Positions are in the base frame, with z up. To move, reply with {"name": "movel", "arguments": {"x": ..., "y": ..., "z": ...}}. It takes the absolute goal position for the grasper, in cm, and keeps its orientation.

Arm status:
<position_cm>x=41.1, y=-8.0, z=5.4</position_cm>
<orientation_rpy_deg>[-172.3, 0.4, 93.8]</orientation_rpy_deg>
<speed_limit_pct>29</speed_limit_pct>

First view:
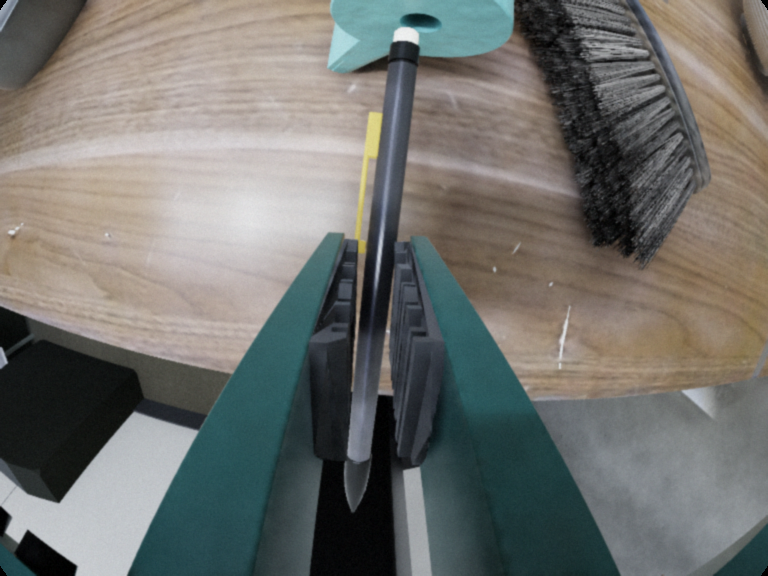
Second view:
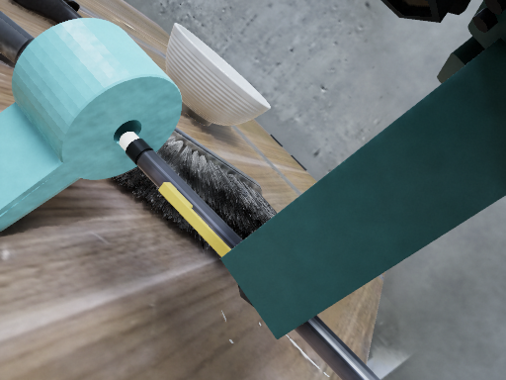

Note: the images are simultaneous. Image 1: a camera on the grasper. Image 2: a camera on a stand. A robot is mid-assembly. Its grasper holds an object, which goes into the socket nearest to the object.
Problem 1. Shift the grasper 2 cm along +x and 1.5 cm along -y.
{"name": "movel", "arguments": {"x": 43.1, "y": -9.5, "z": 5.4}}

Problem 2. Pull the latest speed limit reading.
29%
